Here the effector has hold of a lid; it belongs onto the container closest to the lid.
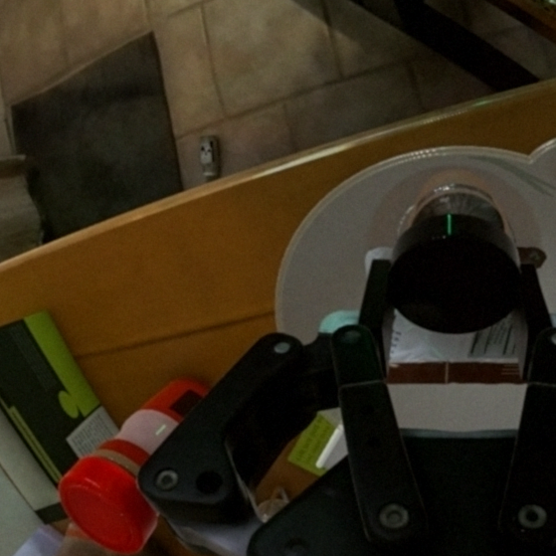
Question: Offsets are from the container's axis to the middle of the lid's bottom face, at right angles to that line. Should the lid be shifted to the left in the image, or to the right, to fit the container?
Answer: It should be shifted to the right.

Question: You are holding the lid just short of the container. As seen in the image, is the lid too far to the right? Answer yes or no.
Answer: No

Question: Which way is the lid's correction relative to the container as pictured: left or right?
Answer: Right

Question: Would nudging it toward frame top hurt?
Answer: No

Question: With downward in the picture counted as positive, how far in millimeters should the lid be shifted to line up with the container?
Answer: -3 mm

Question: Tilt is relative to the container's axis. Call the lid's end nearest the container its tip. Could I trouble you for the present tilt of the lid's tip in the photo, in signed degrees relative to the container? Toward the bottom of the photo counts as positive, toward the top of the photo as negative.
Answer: -25°

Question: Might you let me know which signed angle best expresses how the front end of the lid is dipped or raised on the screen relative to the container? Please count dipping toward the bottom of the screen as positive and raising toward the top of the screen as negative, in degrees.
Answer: -25°
